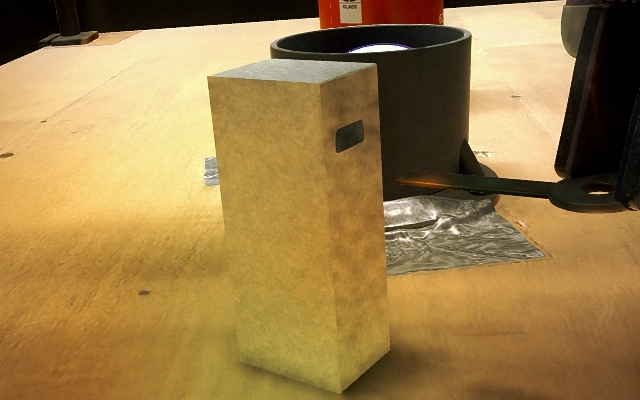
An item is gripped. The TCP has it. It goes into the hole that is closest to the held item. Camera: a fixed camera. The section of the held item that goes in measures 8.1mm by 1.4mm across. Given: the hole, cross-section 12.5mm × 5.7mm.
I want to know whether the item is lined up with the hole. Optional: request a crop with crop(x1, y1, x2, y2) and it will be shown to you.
crop(290, 90, 560, 360)
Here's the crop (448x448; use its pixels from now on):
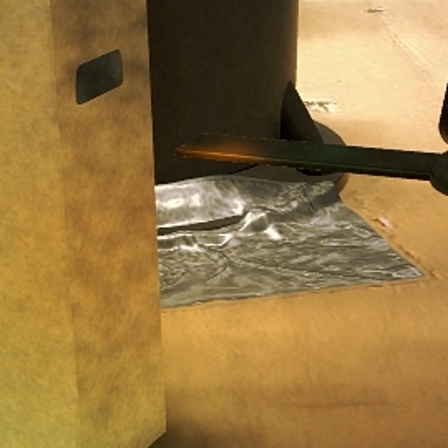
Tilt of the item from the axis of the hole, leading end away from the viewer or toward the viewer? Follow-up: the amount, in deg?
0°
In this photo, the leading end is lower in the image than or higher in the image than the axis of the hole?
Lower
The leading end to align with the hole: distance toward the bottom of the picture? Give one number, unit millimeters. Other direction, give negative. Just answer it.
-8.0
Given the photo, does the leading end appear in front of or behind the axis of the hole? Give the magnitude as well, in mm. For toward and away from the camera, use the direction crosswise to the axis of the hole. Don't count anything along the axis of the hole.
5.7 mm behind
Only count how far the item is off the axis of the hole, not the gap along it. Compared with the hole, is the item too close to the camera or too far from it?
Too far
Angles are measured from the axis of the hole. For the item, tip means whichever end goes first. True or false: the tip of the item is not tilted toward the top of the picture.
True
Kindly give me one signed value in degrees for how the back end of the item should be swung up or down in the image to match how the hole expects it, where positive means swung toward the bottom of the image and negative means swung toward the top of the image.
+3°
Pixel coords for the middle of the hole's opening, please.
[99, 76]
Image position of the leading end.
[186, 144]
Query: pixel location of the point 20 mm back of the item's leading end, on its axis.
[319, 154]
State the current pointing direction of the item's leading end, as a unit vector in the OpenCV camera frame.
[-0.82, -0.08, 0.56]
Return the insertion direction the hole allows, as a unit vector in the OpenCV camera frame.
[-0.81, -0.14, 0.56]
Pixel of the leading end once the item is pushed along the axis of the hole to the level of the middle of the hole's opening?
[113, 134]
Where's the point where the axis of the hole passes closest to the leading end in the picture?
[173, 84]
